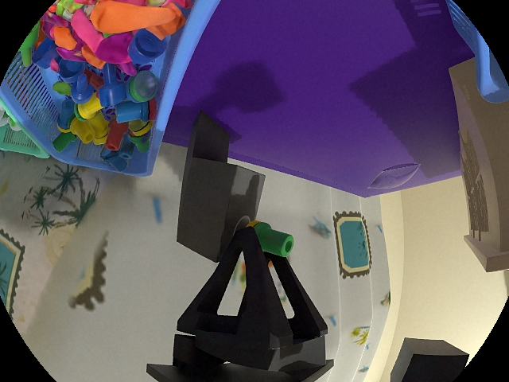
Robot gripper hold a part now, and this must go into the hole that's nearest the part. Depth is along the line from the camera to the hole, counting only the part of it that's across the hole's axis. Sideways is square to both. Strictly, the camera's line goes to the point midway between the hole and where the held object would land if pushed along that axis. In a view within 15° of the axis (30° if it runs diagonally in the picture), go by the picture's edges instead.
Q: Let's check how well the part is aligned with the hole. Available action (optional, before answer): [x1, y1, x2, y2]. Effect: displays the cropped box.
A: [200, 180, 320, 300]
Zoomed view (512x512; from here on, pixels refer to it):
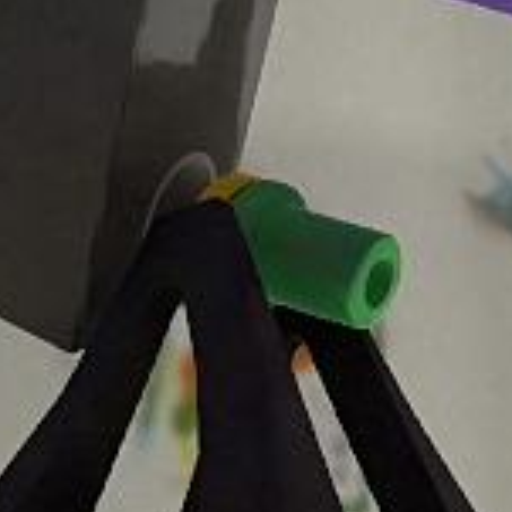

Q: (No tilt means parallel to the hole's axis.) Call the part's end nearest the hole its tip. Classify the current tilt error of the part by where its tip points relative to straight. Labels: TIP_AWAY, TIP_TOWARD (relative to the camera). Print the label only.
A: TIP_AWAY

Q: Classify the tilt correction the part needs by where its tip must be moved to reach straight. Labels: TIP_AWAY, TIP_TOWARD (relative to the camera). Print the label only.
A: TIP_TOWARD

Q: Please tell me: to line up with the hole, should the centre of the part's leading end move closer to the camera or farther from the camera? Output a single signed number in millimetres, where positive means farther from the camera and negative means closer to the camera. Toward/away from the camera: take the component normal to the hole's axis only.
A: 6.0

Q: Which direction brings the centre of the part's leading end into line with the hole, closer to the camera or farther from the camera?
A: farther

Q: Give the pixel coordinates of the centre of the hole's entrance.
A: (181, 219)

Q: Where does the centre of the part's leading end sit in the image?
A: (225, 235)

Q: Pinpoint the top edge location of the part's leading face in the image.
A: (245, 174)

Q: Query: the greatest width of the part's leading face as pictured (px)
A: 127

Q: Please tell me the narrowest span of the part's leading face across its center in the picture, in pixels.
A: 79

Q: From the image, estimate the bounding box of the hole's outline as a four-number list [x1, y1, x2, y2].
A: [146, 160, 212, 278]

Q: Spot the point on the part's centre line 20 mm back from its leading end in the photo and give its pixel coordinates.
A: (319, 264)

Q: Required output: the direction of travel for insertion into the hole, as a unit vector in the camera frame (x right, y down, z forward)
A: [-0.88, -0.22, 0.43]

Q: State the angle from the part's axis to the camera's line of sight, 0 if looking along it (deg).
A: 52

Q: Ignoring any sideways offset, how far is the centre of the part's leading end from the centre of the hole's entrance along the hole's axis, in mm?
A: 11.8 mm

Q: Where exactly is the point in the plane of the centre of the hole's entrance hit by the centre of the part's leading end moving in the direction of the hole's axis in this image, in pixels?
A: (167, 214)
